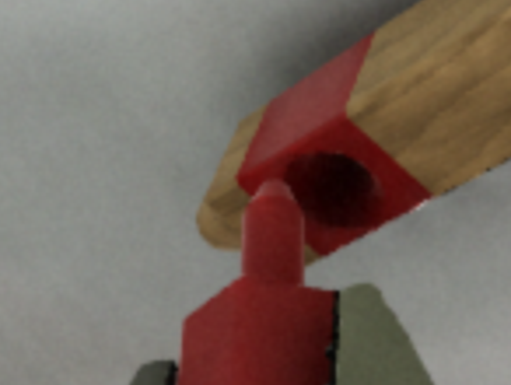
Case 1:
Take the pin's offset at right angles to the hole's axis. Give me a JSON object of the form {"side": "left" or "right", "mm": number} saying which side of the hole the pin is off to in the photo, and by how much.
{"side": "left", "mm": 6.7}

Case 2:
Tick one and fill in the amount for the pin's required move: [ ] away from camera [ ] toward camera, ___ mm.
Away from camera, 2.1 mm

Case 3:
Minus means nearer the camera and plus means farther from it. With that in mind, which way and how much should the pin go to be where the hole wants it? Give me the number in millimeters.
+2.1 mm

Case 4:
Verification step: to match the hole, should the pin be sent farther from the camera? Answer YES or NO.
YES

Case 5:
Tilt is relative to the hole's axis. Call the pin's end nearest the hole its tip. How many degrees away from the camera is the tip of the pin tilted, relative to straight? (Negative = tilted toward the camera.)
7°

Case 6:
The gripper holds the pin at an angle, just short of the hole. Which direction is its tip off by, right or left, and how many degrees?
Left, 15 degrees
